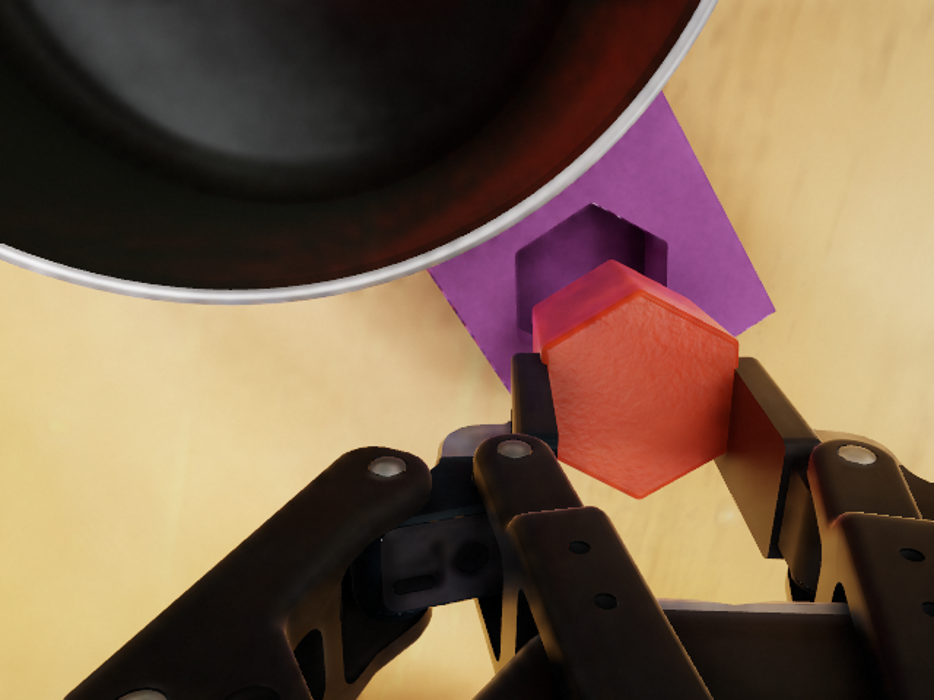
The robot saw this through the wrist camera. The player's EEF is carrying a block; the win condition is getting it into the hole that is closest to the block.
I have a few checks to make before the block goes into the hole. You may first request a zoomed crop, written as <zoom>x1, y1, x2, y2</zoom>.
<zoom>390, 130, 770, 510</zoom>
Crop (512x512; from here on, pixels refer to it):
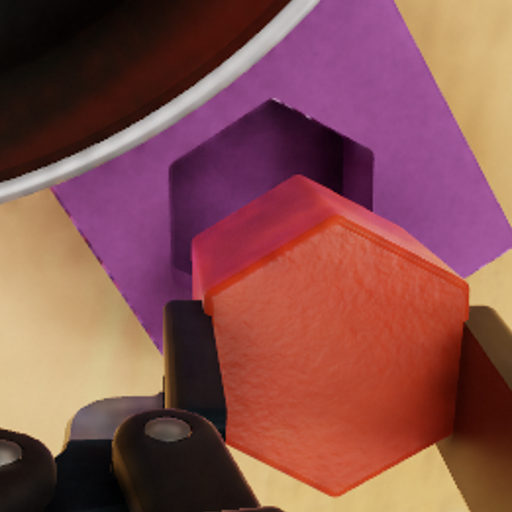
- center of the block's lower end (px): (297, 292)
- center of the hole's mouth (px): (272, 217)
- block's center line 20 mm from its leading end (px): (315, 323)
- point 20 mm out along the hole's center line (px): (305, 245)
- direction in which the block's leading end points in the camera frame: [0.03, -0.25, 0.97]
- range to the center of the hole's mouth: 20.2 cm
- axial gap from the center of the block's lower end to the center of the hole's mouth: 10.3 mm
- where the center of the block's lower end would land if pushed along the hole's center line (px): (281, 275)

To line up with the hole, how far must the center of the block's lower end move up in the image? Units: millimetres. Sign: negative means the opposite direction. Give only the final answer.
+11.1

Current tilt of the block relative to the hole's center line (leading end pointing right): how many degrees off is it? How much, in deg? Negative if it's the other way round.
+9

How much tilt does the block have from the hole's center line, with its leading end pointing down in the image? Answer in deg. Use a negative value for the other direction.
+3
